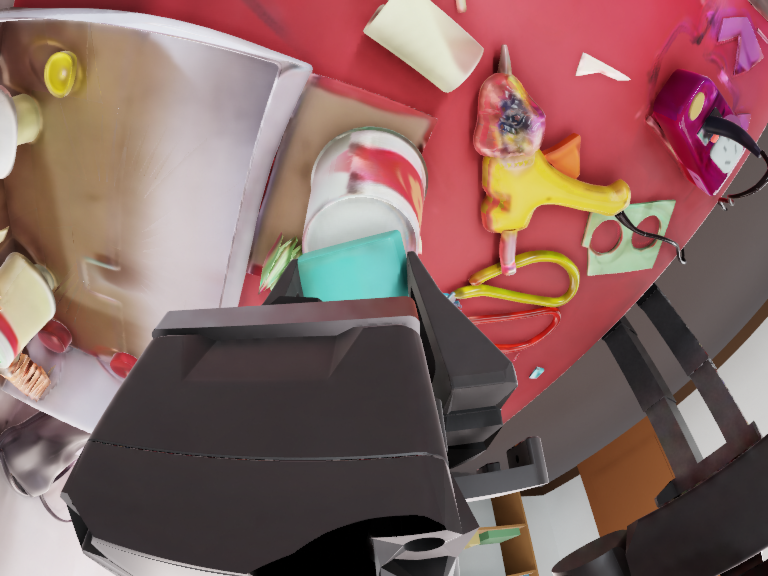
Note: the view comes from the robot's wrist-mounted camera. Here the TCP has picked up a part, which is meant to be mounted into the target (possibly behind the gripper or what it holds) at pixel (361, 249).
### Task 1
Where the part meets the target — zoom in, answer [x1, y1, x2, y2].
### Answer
[240, 160, 460, 380]
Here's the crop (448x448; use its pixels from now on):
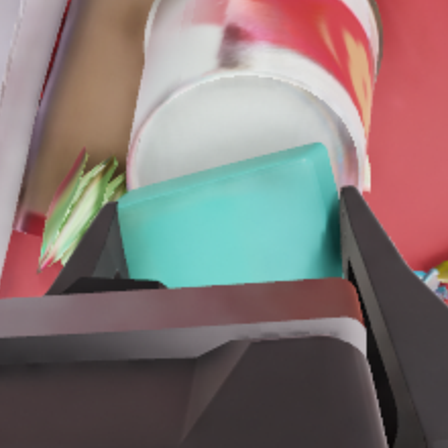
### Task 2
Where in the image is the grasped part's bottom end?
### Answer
[245, 242]
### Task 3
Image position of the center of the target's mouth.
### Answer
[246, 182]
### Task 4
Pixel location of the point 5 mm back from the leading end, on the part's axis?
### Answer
[245, 254]
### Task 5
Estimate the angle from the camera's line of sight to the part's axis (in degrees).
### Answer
31°
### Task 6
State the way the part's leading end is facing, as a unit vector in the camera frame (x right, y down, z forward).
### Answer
[-0.05, -0.53, 0.85]
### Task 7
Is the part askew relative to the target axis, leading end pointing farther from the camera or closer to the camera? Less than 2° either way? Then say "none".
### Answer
Farther
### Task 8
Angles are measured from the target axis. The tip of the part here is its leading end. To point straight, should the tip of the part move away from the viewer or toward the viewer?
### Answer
toward
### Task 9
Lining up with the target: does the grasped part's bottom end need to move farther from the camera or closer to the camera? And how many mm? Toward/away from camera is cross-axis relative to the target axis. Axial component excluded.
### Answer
Closer, 14 mm
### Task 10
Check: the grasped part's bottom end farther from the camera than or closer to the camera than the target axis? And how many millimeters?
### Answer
Farther, 14 mm
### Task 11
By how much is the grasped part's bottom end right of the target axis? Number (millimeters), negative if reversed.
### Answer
0
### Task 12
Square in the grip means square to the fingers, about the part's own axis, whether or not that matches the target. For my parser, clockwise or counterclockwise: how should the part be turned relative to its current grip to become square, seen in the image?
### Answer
clockwise
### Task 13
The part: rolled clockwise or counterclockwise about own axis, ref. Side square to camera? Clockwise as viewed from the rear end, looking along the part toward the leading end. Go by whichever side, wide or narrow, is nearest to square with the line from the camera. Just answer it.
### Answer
Counterclockwise
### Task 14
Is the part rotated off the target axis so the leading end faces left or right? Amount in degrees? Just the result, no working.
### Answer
Right, 1°
